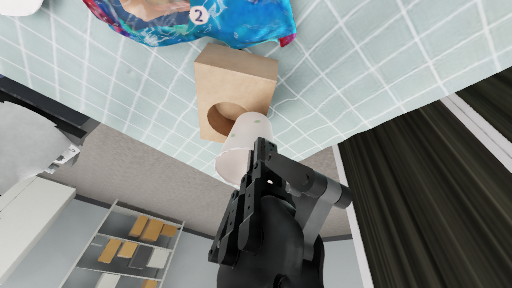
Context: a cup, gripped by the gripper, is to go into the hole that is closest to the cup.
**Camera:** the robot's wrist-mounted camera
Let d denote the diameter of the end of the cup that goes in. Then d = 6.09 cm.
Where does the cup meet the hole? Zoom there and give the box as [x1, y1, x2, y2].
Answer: [140, 80, 310, 250]
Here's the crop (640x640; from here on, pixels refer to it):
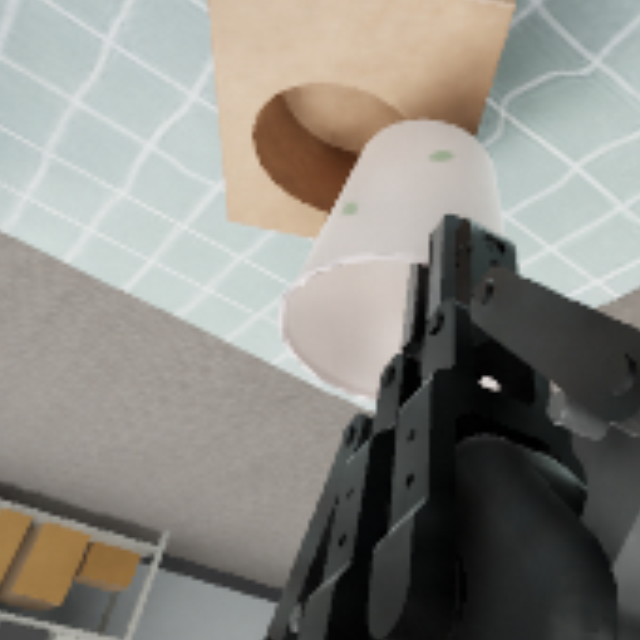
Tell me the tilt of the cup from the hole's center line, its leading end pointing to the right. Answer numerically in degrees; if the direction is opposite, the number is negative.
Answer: 0
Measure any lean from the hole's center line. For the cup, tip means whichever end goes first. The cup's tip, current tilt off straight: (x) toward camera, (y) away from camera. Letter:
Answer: y
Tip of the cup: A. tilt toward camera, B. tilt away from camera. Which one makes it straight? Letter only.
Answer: A
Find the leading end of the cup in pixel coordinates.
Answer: [427, 173]
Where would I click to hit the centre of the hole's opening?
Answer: [339, 156]
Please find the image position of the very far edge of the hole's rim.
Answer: [329, 213]
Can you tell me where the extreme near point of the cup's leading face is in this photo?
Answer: [443, 120]
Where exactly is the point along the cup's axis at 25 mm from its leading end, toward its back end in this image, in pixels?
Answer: [420, 219]
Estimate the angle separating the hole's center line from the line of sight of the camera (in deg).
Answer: 44
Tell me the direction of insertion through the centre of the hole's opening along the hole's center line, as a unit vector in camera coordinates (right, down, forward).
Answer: [0.11, -0.75, 0.65]
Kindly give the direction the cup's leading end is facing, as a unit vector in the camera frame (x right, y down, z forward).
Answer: [0.09, -0.71, 0.70]
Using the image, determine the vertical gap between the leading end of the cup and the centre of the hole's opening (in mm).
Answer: 1.8
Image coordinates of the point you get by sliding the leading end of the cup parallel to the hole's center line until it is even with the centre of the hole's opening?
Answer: [427, 170]
